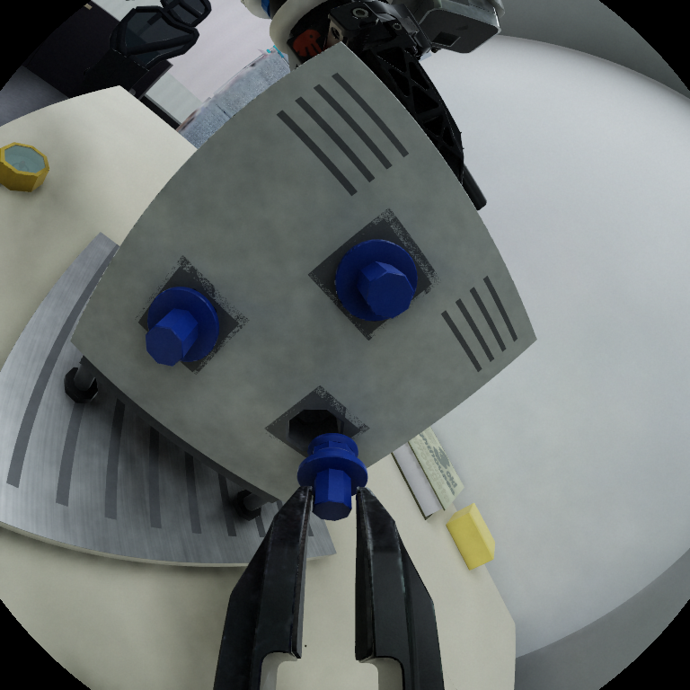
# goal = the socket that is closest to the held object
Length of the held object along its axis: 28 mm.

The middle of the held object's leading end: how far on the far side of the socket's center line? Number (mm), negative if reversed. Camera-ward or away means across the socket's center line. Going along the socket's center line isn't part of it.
6.0
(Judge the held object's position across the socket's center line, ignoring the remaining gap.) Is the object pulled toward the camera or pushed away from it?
pushed
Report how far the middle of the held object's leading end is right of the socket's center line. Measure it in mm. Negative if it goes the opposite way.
6.1
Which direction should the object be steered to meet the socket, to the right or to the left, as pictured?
It should be steered to the left.
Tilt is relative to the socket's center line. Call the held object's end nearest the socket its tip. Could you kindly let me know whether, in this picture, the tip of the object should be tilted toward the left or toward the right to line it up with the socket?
The tip should be tilted toward the left.
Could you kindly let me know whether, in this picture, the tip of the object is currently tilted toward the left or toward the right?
The tip is tilted toward the right.
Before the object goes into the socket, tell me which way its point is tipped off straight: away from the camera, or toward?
Away
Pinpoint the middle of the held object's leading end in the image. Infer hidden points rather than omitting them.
(333, 447)
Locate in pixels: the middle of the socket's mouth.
(314, 431)
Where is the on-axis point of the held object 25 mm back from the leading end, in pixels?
(331, 503)
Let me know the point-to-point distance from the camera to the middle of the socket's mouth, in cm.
10.7 cm
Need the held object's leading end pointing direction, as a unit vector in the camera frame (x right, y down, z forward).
[-0.02, -0.41, 0.91]
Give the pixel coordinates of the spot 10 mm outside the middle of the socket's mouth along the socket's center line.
(315, 451)
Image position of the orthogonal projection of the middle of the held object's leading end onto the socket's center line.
(314, 437)
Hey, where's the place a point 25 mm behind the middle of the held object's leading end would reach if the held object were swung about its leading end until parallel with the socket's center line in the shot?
(341, 504)
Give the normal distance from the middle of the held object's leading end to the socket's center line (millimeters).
8.5 mm
